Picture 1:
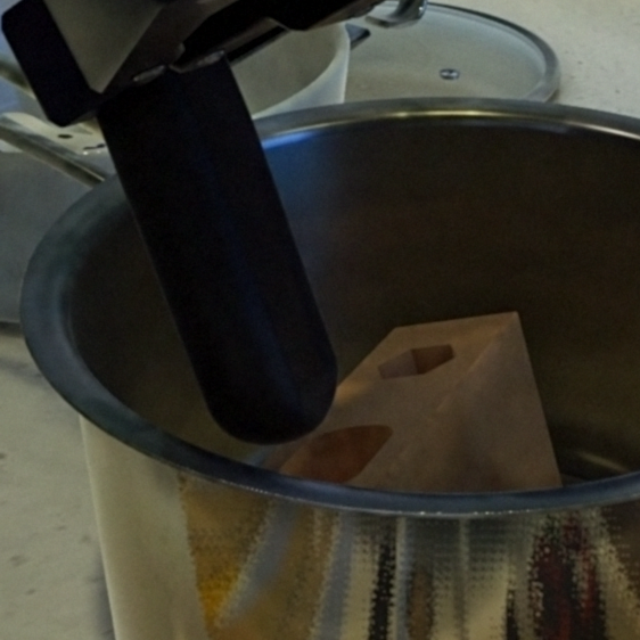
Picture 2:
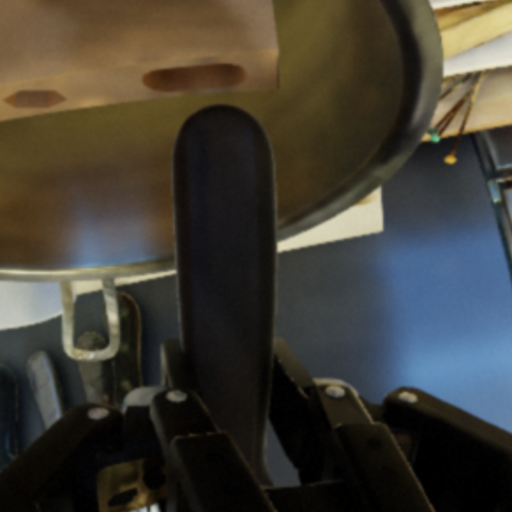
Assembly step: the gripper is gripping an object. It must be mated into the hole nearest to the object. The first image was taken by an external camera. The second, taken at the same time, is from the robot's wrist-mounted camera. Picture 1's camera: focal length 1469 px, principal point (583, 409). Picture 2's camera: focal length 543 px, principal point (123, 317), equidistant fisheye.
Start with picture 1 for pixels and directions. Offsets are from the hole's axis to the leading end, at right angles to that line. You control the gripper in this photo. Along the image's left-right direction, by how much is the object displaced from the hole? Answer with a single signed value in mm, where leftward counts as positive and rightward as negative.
+6 mm

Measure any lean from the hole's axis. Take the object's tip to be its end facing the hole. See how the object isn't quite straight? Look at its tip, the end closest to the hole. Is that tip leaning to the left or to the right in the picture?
Right

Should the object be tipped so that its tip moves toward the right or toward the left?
Its tip should move toward the left.

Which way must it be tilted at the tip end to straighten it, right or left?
left

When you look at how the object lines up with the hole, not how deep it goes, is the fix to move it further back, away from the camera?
Yes

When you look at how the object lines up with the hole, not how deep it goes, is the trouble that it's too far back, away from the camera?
No

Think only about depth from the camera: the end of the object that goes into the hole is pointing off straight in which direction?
Toward the camera
